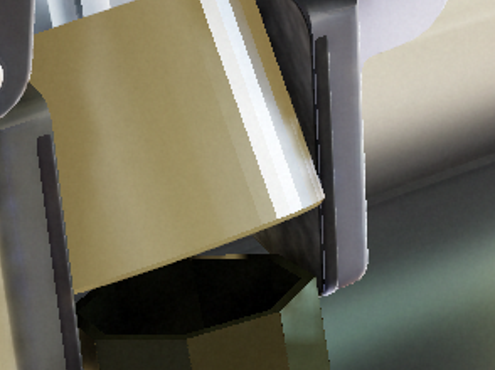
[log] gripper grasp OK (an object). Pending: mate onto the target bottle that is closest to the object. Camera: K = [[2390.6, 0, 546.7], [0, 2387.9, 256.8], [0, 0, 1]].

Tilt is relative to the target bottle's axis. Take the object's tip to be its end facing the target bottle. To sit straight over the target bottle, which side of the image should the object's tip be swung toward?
Left

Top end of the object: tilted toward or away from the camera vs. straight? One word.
away

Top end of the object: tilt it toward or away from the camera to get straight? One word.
toward

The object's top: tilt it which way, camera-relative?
Toward the camera.
